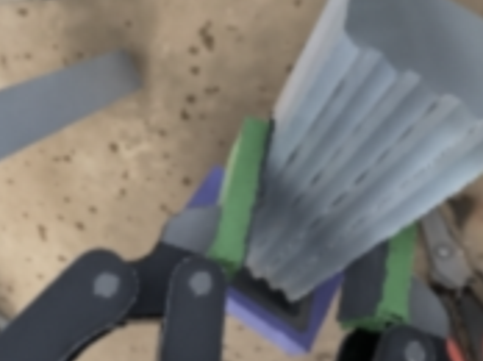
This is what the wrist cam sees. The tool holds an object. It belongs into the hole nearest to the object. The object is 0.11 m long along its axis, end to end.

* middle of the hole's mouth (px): (266,256)
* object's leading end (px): (262,241)
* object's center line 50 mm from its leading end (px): (310,183)
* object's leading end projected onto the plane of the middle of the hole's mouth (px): (257,246)
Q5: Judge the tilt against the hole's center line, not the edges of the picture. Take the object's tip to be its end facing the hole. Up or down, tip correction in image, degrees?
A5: Up 5°
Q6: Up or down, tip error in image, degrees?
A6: Down 5°
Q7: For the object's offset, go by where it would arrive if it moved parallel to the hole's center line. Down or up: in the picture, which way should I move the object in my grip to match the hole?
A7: down
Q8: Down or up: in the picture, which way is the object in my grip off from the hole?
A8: up
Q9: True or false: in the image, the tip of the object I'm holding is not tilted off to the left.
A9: False
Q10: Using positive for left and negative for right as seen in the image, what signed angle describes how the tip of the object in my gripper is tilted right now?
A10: 2°
